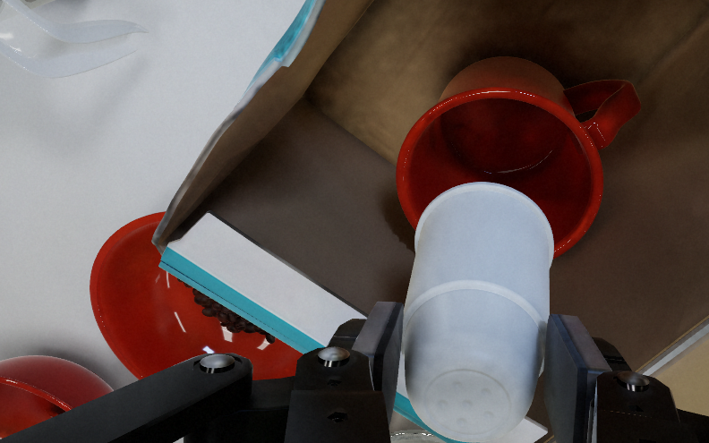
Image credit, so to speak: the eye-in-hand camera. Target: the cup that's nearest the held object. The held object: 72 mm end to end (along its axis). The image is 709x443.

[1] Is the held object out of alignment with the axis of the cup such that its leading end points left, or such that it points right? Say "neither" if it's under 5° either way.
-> neither
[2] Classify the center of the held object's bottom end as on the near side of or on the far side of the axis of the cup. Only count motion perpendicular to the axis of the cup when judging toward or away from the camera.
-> Near side
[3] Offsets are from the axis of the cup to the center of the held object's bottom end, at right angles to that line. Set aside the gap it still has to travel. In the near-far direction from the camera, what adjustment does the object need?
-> Move it farther from the camera.
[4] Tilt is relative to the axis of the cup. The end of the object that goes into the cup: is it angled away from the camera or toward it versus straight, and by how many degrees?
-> Away from the camera, 4°
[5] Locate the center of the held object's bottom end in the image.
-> (483, 242)
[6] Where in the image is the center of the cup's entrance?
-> (496, 187)
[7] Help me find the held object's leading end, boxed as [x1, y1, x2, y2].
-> [416, 180, 553, 299]
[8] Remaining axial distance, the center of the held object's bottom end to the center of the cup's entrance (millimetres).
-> 63.9 mm
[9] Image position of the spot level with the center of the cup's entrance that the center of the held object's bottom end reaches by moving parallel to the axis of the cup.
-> (494, 159)
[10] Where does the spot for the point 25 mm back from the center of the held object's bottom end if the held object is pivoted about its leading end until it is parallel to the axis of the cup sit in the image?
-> (477, 289)
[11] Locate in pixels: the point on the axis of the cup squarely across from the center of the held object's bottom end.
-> (487, 275)
